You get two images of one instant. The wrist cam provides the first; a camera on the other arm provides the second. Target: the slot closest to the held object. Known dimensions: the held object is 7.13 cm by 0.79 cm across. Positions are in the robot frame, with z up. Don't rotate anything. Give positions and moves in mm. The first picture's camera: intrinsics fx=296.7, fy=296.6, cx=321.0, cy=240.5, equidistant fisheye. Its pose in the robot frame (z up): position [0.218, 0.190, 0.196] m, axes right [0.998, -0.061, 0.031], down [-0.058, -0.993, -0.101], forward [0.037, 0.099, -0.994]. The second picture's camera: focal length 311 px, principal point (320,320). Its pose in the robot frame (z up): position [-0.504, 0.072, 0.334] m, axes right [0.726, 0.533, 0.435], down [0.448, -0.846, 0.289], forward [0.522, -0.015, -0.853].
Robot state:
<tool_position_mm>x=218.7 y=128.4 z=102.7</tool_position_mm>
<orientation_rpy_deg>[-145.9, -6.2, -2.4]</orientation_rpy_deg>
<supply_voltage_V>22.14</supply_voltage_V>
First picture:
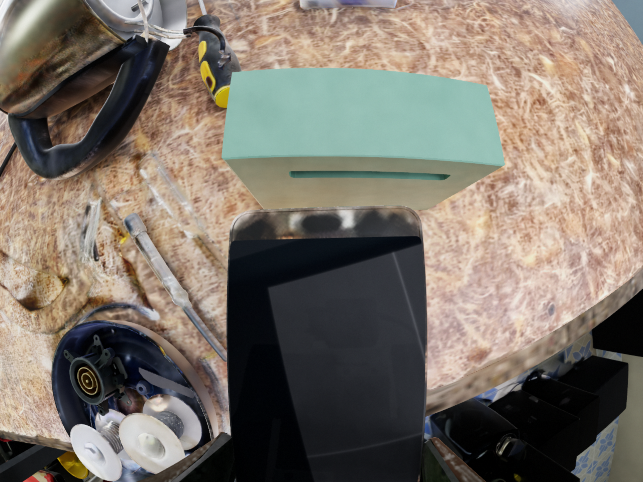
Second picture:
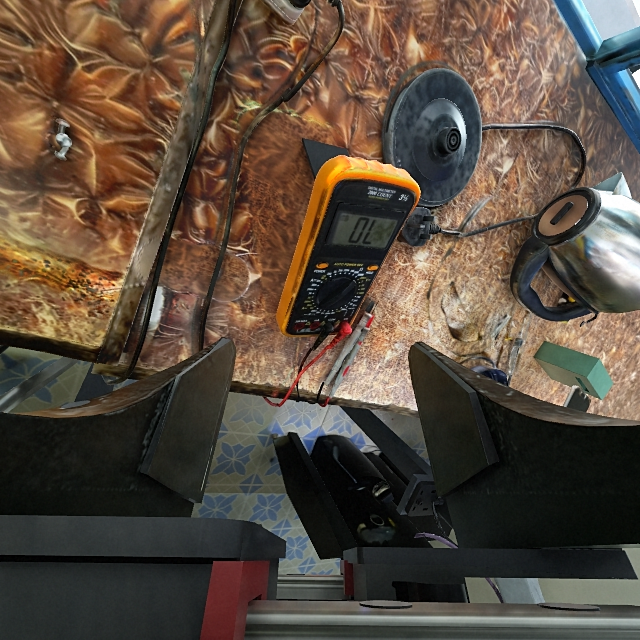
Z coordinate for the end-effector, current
102.7 mm
